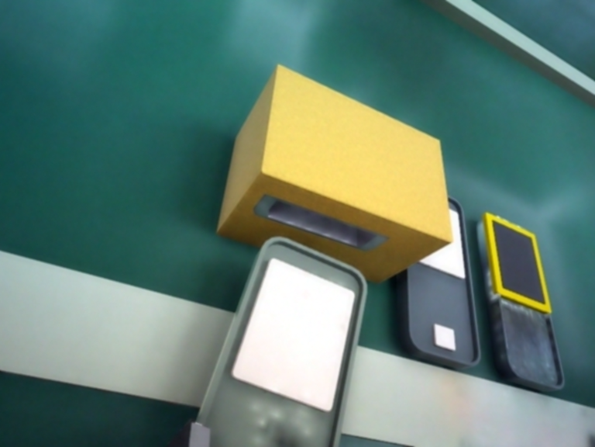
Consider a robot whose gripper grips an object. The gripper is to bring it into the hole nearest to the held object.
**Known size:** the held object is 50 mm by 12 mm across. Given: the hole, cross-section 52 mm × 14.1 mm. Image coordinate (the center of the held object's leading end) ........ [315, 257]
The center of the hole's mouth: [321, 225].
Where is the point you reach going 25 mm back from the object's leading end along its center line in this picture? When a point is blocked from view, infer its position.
[301, 308]
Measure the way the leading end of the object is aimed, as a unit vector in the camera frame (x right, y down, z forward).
[0.25, -0.80, 0.54]
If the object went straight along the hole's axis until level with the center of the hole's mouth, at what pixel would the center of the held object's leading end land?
[317, 229]
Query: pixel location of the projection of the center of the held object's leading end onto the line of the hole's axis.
[320, 254]
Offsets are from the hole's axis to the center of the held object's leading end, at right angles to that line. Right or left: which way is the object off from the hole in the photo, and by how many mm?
Left, 2.0 mm
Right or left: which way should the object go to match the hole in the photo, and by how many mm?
Right, 2.0 mm
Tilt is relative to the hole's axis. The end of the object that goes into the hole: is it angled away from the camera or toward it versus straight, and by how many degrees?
Away from the camera, 2°
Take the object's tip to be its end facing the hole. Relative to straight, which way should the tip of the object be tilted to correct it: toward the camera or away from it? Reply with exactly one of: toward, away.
toward
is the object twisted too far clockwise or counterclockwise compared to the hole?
counterclockwise
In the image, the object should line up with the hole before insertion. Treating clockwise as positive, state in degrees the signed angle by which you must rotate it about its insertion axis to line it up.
+6°
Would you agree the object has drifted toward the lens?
No
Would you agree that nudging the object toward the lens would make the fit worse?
No
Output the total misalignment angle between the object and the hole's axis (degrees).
11
